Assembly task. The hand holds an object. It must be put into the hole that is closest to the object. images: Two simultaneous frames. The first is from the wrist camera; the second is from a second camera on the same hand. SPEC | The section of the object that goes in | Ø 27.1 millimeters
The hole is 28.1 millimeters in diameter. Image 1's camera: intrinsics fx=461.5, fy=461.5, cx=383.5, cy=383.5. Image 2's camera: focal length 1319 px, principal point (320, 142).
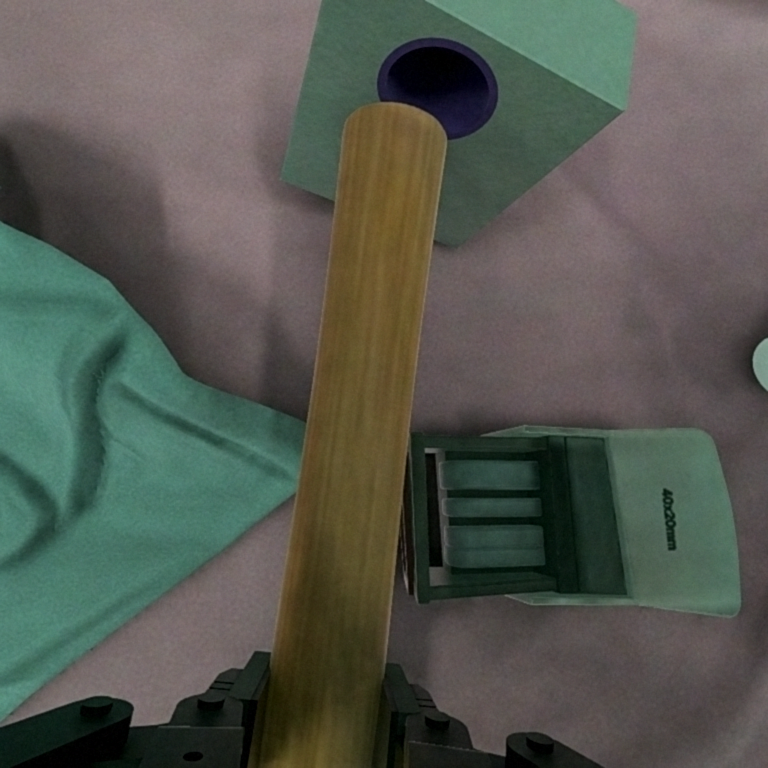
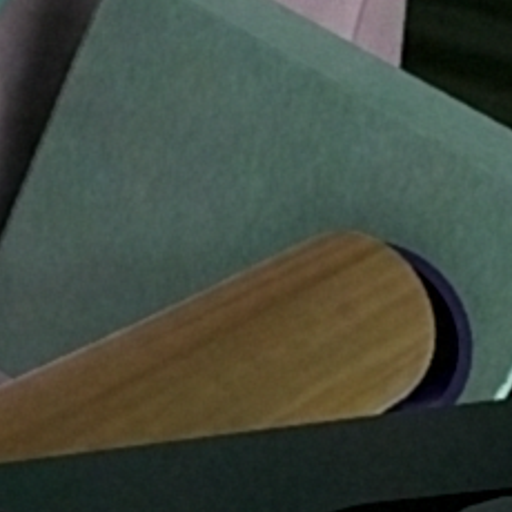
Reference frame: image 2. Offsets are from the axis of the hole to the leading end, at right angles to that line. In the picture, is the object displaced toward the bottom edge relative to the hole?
No

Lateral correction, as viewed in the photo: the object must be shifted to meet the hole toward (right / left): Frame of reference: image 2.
Left

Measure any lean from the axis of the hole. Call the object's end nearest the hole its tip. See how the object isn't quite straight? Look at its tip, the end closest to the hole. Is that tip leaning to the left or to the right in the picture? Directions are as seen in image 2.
Right

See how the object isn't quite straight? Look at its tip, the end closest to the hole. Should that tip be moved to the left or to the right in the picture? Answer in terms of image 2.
Left

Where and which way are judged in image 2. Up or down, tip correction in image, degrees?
Down 3°

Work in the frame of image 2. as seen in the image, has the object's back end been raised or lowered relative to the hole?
it's been lowered.
